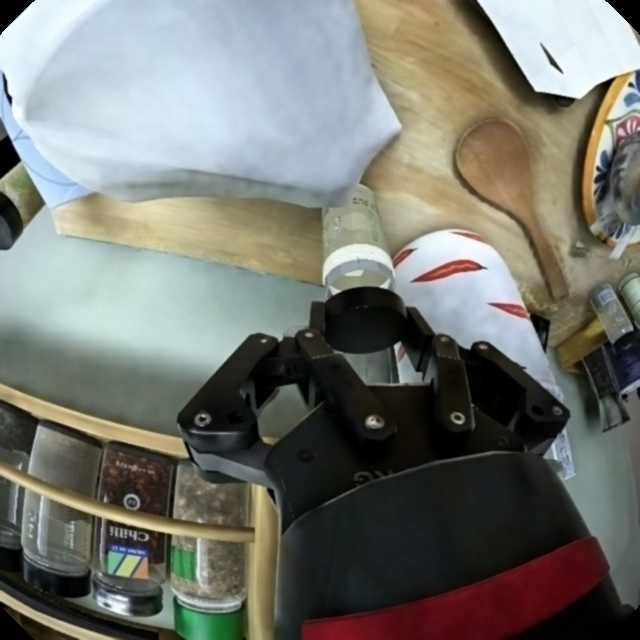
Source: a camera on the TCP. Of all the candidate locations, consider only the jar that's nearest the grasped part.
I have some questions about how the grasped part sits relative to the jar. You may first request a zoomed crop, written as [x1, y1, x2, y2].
[280, 210, 420, 350]
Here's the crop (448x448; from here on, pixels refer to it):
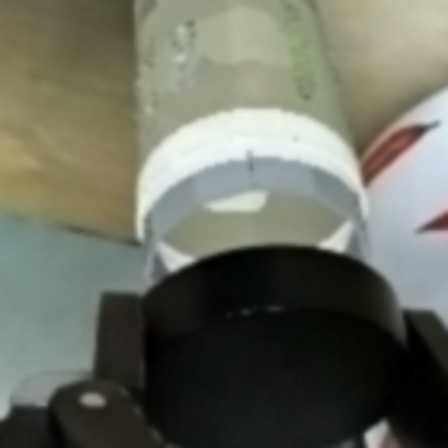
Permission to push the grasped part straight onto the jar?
Not yet. Shift the grasped part 1.9 mm away from the viewer. Then guide it straight on.
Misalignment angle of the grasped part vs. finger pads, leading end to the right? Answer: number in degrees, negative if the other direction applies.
-1
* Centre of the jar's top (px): (258, 266)
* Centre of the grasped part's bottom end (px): (264, 334)
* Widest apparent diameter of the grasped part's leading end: 278 px
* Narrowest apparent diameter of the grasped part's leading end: 161 px
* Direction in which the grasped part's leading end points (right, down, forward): [-0.01, -0.82, 0.57]
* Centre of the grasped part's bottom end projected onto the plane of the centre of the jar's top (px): (256, 260)
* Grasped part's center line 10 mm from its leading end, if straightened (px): (269, 380)
